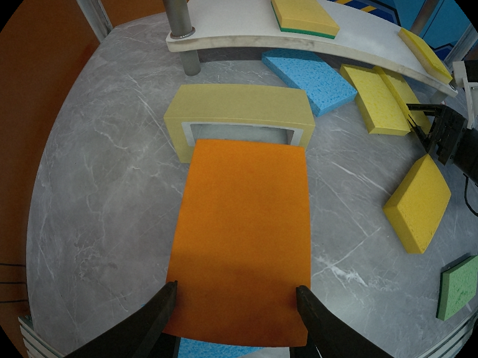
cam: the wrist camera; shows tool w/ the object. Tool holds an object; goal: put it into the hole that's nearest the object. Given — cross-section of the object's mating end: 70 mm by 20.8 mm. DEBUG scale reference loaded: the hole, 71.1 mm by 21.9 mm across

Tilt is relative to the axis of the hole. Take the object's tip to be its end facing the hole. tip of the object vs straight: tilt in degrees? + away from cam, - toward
-2°

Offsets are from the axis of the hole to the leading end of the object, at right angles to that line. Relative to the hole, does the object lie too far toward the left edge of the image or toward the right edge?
It lies too far toward the right edge.

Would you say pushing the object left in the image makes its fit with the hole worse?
No

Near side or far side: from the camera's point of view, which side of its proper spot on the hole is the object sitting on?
Far side

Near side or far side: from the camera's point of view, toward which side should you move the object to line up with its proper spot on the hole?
Near side
